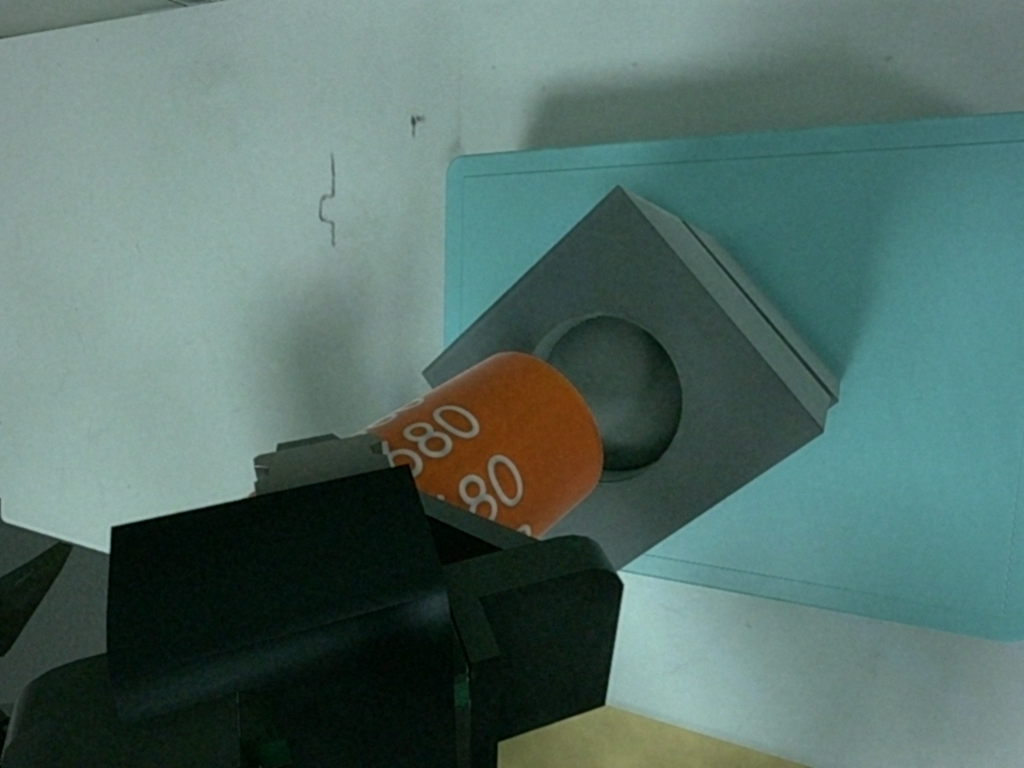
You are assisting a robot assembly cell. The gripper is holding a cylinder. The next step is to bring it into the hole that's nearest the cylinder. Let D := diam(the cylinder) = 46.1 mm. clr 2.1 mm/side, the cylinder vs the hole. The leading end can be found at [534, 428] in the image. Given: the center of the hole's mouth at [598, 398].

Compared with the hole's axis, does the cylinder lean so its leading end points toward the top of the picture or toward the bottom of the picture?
Up

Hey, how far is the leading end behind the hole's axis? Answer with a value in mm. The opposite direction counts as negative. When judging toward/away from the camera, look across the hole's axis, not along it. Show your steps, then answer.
Leading end at [534, 428], hole at [598, 398]
Gap along the axis ≈ 27.6 mm
Pushed straight in, it lands at [569, 415]
Its miss has a component of 32.3 px away from the viewer
Scale that way ≈ 3.06 px/mm
Offset = 32.3 / 3.06 = 10.6 mm
=> +10.6

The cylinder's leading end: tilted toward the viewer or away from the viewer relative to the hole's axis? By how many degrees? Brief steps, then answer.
Leading end at [534, 428]
30 mm back along its center line: [458, 482]
If it were straight, that would be at [483, 447]
The difference has a component of 42.9 px away from the viewer
At about 3.56 px/mm, that's 42.9 / 3.56 = 12.1 mm
Its rear end leans asin(12.1 / 30) = 24° that way, so its leading end points toward the viewer
=> 24° toward

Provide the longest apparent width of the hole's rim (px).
168

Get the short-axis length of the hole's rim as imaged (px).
158

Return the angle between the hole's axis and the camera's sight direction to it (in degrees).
19

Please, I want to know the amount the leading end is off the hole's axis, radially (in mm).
10.7
